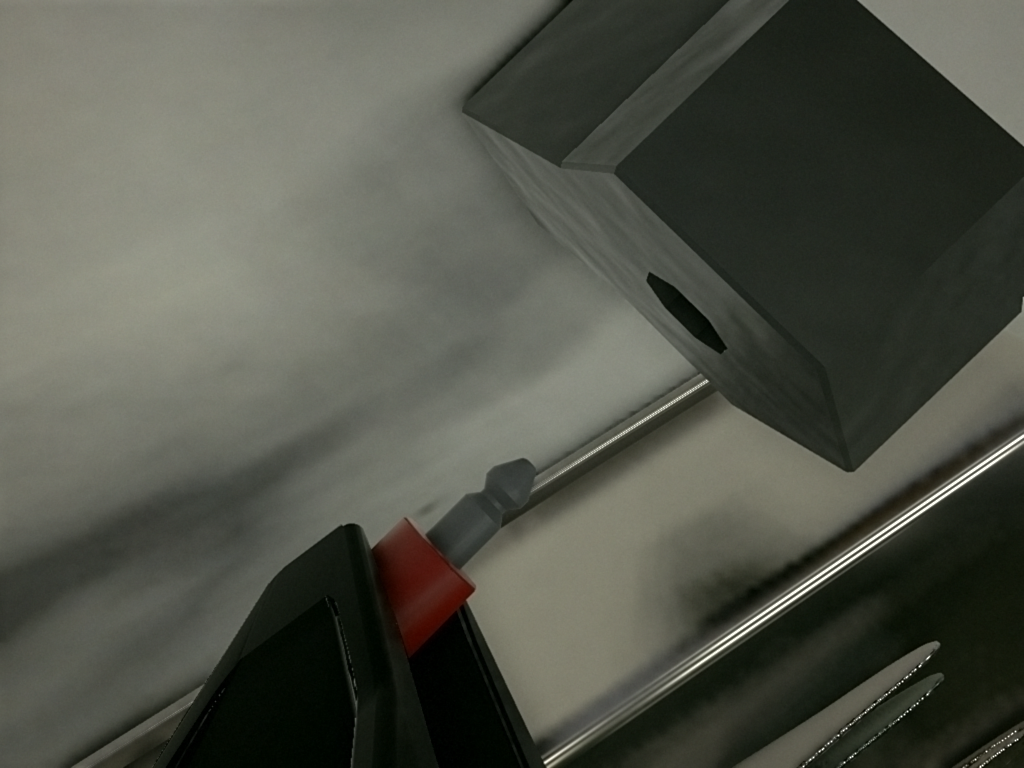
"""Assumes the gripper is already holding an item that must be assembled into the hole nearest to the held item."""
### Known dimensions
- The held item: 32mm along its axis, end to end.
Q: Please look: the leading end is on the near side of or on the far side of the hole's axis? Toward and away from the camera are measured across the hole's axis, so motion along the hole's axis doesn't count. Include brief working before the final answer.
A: Leading end at [530, 463], hole at [685, 313]
Gap along the axis ≈ 25.6 mm
Pushed straight in, it lands at [681, 318]
Its miss has a component of 6.3 px to the far side
Scale that way ≈ 1.69 px/mm
Offset = 6.3 / 1.69 = 3.7 mm
So: far side
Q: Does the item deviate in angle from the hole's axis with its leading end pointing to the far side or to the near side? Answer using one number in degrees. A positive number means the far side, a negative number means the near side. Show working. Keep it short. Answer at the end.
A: Leading end at [530, 463]
20 mm back along its center line: [412, 581]
If it were straight, that would be at [413, 576]
The difference has a component of 5.9 px to the near side
At about 2.11 px/mm, that's 5.9 / 2.11 = 2.8 mm
Its back end leans asin(2.8 / 20) = 8° that way, so its leading end points to the far side
So: 8
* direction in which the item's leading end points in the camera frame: [0.71, -0.69, 0.14]
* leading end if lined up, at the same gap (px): [528, 463]
